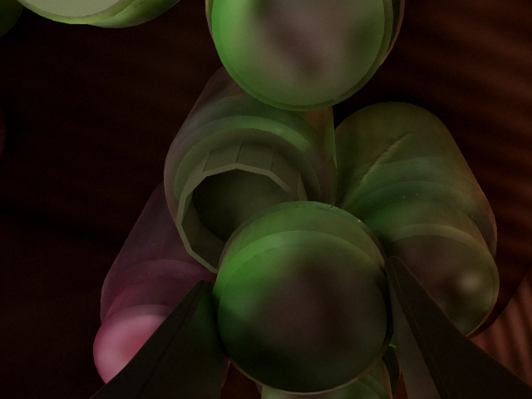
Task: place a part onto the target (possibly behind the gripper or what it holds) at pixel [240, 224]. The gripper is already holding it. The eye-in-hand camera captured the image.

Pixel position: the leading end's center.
[303, 282]
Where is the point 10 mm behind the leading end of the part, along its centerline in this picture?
[302, 304]
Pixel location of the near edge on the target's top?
[246, 163]
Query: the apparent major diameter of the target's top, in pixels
131
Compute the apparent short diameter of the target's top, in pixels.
114
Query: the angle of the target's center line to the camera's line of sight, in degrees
29
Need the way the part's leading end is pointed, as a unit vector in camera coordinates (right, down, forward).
[0.07, -0.33, 0.94]
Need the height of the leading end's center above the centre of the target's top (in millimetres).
14.3
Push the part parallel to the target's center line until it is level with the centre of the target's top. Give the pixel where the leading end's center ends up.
[304, 250]
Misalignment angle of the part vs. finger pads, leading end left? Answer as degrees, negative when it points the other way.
0
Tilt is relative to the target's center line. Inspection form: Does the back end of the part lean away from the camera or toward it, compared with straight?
The back end leans 7° toward the camera.
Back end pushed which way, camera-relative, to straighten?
Away from the camera.
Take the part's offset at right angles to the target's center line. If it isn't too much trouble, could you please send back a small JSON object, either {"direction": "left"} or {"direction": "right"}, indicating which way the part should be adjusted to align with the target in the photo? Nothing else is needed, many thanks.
{"direction": "left"}
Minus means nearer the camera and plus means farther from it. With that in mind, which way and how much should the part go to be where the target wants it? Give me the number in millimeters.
-4.9 mm
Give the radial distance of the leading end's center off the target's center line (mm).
17.1
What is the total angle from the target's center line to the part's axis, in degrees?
7
